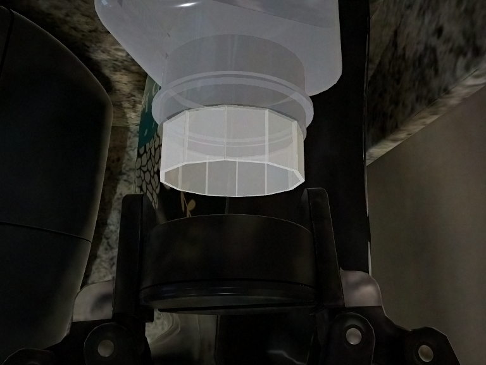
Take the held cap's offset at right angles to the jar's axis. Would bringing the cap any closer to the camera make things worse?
No

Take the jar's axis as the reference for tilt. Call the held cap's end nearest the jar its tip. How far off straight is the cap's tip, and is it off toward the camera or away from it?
9.6°, away from the camera
